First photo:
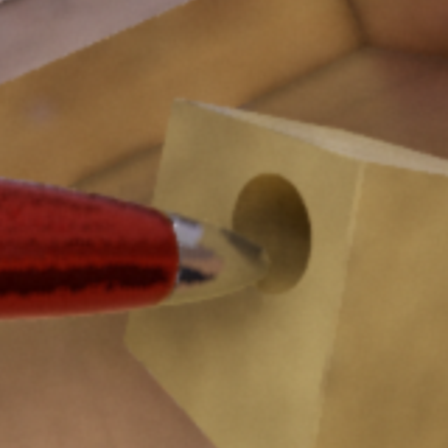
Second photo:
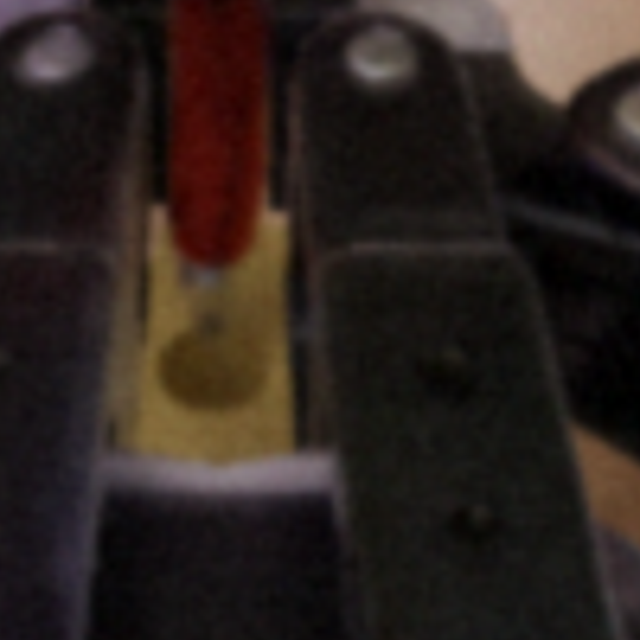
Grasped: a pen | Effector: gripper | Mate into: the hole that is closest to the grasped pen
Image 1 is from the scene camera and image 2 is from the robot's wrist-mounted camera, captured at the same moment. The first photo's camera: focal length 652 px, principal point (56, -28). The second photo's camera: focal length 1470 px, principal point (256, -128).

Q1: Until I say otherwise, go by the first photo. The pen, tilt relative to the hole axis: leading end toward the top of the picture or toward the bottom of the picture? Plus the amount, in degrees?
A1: 1 degree up
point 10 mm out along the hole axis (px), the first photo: (201, 224)
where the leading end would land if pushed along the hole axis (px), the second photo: (212, 346)
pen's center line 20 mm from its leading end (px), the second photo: (214, 204)
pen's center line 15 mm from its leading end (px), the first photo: (153, 255)
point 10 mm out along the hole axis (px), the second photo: (215, 303)
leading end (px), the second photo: (213, 338)
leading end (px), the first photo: (259, 261)
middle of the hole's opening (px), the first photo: (268, 231)
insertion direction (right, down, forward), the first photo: [0.90, 0.23, 0.37]
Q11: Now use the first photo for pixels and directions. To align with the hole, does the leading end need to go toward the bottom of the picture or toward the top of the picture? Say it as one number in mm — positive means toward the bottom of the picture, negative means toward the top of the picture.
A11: -3.4
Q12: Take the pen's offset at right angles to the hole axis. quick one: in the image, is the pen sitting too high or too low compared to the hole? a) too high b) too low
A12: b
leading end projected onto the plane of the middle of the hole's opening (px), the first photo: (267, 262)
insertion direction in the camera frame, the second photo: [-0.03, 0.89, 0.45]
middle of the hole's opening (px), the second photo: (214, 367)
